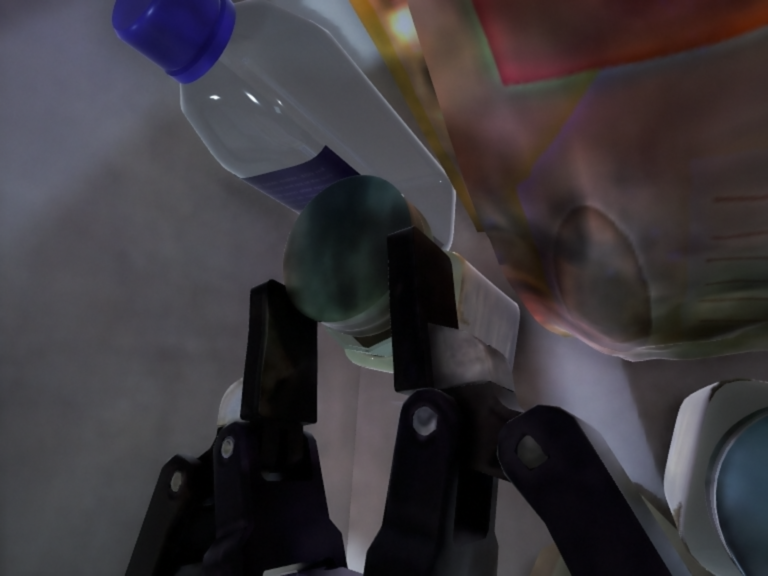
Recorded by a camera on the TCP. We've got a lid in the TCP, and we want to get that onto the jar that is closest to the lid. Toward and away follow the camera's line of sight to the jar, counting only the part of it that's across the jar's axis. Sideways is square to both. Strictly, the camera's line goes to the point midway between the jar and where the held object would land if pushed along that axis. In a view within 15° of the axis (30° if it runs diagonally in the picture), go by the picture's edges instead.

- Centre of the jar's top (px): (366, 293)
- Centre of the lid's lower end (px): (368, 264)
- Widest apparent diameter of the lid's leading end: 146 px
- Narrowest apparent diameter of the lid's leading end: 113 px
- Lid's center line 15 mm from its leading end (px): (341, 246)
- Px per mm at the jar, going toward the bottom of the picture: 3.0
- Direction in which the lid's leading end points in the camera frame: [0.49, 0.30, 0.82]
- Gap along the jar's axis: 10.3 mm
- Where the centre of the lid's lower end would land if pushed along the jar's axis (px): (386, 273)
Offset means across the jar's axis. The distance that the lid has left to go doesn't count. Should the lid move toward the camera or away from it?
away
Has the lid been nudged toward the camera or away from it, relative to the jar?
Toward it
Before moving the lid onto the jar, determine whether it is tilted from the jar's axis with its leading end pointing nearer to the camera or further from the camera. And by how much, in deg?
0°
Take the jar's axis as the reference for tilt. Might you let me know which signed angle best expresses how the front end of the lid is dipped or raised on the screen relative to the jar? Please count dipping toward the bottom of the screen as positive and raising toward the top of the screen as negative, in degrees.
+3°
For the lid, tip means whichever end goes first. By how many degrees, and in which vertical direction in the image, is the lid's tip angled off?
3° down
